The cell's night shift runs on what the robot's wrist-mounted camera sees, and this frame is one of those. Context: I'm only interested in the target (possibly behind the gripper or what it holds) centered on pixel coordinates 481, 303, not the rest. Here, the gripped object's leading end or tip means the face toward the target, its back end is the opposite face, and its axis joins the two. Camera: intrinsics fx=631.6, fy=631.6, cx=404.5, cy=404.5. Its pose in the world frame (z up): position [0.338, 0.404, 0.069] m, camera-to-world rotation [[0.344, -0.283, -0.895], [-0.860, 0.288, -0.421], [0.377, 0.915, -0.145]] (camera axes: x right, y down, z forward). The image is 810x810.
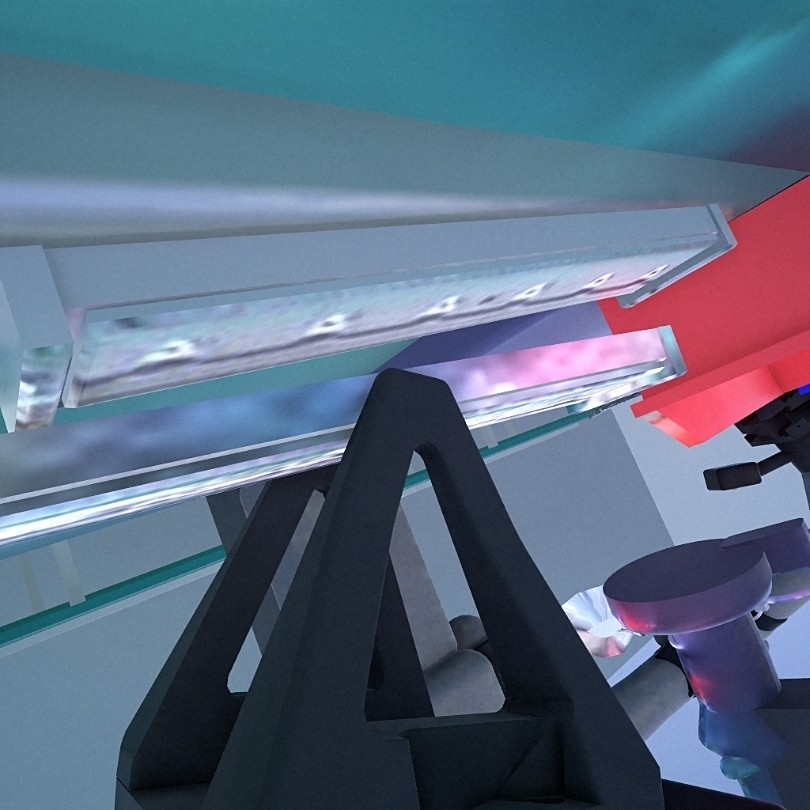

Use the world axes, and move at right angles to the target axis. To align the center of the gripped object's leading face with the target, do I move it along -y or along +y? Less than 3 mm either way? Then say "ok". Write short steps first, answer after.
Move right ≈ 34.4 mm, along [0.47, -0.88, 0.00]
Move farther from the camera ≈ 6.8 mm, along [-0.88, -0.47, 0.00]
y: 34.4 × -0.88 + 6.8 × -0.47 = -33.5 mm
Final answer: -y
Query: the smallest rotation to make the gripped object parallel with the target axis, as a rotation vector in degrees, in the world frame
[5, 2, 0]
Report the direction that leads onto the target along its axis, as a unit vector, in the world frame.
[0.00, 0.00, -1.00]
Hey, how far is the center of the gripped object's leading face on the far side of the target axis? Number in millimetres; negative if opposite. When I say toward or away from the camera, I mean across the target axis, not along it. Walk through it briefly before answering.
Leading end at [352, 398], target at [481, 303]
Gap along the axis ≈ 9.7 mm
Pushed straight on, it lands at [336, 357]
Its miss has a component of 7.6 px closer to the camera
Scale that way ≈ 1.12 px/mm
Offset = 7.6 / 1.12 = 6.8 mm
Final answer: -6.8
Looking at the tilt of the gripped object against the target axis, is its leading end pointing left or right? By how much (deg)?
Right, 5°
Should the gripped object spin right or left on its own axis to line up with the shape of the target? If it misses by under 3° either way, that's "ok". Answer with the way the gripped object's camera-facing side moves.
ok
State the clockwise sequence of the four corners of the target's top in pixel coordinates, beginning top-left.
[88, 328], [721, 240], [631, 294], [63, 413]
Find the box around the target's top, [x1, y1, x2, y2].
[63, 240, 721, 413]
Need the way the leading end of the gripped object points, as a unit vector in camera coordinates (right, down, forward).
[-0.29, -0.95, 0.14]
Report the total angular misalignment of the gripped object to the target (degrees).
5°
